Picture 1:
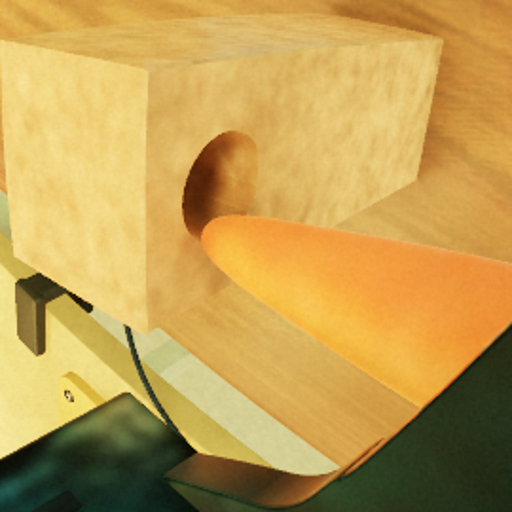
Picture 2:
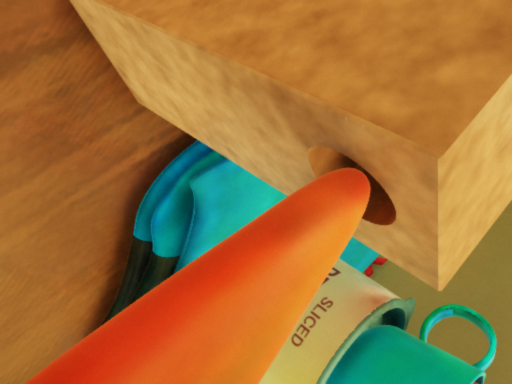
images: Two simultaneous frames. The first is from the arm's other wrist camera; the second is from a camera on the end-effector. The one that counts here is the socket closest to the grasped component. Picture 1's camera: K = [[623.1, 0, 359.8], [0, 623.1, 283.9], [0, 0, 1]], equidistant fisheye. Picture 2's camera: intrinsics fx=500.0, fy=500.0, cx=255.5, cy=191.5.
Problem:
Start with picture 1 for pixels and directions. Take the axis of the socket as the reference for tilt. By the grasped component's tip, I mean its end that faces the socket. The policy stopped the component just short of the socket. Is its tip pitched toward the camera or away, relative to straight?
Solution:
Its tip is pitched toward the camera.
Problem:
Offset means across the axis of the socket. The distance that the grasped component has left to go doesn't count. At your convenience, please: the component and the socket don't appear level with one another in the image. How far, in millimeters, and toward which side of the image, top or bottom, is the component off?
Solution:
Toward the bottom, 7.5 mm
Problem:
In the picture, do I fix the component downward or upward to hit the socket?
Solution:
Fix it upward in the picture.
